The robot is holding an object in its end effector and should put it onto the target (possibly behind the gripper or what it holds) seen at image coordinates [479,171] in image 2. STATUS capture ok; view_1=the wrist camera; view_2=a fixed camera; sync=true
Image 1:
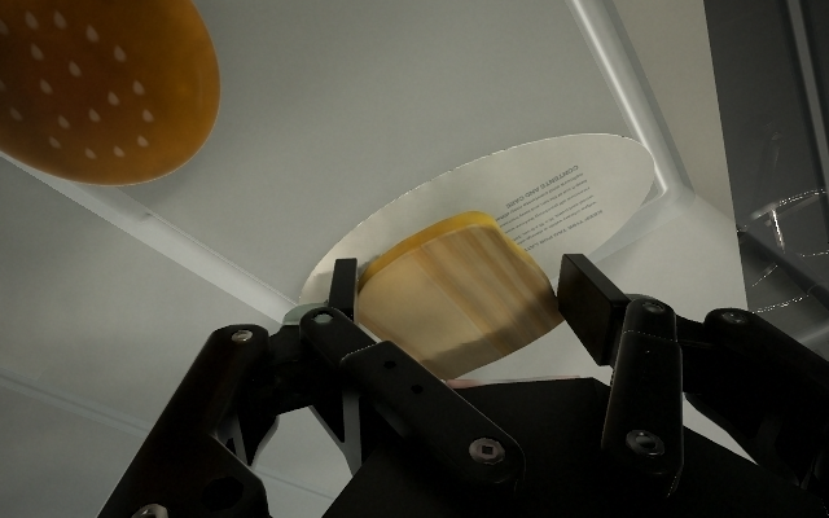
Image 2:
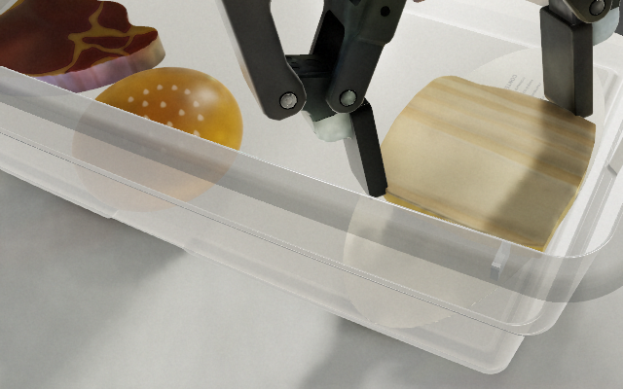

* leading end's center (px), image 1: [456, 296]
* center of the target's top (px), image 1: [462, 254]
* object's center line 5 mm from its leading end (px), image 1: [458, 306]
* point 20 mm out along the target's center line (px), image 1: [471, 292]
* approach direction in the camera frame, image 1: [-0.08, -0.66, 0.75]
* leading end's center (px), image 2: [481, 164]
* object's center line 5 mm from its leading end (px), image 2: [481, 156]
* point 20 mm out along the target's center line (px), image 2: [482, 137]
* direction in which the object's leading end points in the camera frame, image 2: [0.13, 0.57, 0.81]
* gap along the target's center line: 0.0150 m
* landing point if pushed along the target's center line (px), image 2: [479, 189]
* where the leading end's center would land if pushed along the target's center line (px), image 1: [450, 269]
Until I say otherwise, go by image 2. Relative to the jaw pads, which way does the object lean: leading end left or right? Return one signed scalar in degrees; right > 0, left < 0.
0
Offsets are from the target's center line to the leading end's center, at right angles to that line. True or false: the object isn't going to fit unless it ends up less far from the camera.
False
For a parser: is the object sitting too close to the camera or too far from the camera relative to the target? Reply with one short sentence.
It is too close to the camera.
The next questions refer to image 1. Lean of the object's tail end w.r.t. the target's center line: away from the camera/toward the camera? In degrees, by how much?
0°
